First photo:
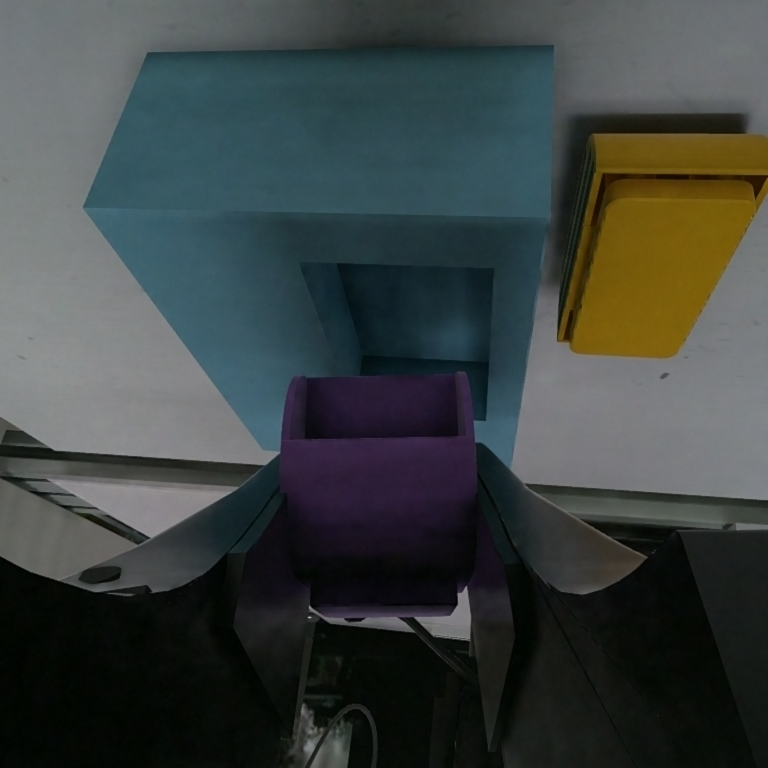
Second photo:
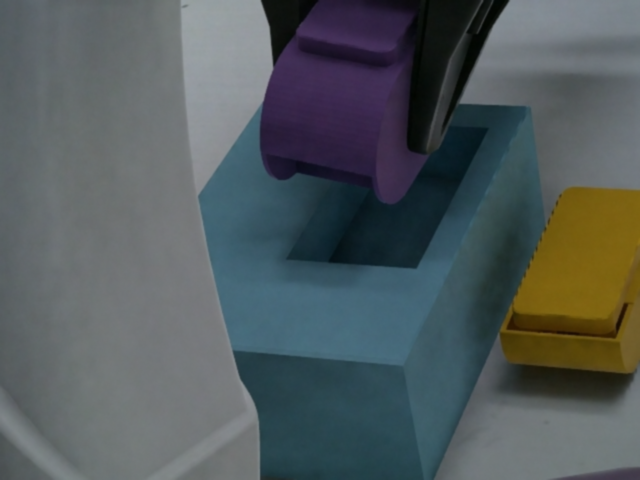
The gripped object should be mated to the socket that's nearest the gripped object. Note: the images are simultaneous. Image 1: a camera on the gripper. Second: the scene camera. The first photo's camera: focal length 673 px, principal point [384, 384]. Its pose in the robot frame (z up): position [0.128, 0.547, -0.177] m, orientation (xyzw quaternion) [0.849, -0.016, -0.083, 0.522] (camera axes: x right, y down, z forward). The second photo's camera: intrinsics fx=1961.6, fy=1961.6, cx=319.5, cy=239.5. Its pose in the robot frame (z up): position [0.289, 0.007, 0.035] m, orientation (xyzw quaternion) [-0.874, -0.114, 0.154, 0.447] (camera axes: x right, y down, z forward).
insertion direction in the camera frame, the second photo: [0.17, 0.82, 0.55]
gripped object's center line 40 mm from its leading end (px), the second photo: [361, 24]
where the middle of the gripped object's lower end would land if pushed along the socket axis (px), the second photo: [377, 189]
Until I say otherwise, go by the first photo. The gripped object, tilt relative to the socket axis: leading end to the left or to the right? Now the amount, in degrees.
left, 7.8 degrees
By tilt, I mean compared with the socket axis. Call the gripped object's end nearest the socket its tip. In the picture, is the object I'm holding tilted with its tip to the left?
Yes
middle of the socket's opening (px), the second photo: [390, 191]
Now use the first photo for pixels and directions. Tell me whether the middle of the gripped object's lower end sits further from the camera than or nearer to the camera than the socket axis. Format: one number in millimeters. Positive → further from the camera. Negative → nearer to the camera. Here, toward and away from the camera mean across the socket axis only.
0.0
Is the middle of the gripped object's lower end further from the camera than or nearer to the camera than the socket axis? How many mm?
0.0 mm
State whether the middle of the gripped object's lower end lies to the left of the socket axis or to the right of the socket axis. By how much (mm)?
left, 4.0 mm
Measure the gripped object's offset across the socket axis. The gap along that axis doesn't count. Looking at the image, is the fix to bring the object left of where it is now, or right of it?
The fix is to bring it right.
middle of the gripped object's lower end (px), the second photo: [370, 149]
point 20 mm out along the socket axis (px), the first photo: [398, 437]
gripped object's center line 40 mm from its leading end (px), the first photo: [385, 596]
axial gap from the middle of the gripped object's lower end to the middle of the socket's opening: 12.8 mm
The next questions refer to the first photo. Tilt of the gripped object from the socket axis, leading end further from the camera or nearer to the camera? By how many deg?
nearer, 2.8 degrees
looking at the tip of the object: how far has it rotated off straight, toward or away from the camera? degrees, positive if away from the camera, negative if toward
-2.8°
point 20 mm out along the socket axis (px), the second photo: [379, 128]
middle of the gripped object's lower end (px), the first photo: [383, 404]
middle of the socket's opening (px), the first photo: [408, 355]
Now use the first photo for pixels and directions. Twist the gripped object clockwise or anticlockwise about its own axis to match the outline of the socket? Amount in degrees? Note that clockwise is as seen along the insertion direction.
anticlockwise, 4.5 degrees
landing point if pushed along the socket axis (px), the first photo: [391, 353]
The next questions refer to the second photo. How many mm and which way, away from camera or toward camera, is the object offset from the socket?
2.2 mm away from the camera.
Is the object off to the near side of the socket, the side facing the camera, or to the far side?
far
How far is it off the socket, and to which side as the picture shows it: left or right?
3.4 mm to the left
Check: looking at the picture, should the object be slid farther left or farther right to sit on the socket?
Farther right
